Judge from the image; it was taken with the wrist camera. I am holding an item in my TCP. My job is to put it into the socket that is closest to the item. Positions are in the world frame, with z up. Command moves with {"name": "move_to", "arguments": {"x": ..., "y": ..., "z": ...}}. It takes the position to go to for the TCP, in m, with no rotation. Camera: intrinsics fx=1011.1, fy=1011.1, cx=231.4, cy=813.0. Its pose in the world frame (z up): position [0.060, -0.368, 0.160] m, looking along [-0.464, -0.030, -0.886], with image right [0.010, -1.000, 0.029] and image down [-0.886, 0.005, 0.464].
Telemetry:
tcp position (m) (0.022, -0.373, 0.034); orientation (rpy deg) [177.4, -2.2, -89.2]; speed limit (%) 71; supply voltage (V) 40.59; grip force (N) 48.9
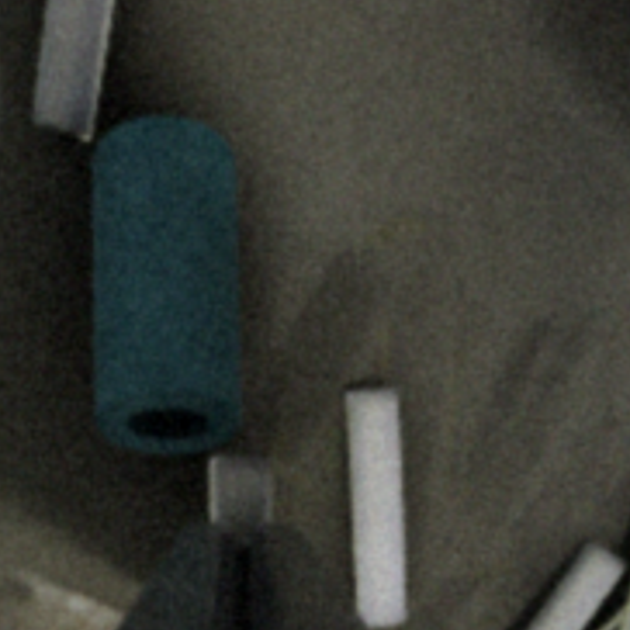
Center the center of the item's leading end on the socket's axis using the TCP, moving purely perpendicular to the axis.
{"name": "move_to", "arguments": {"x": 0.023, "y": -0.364, "z": 0.035}}
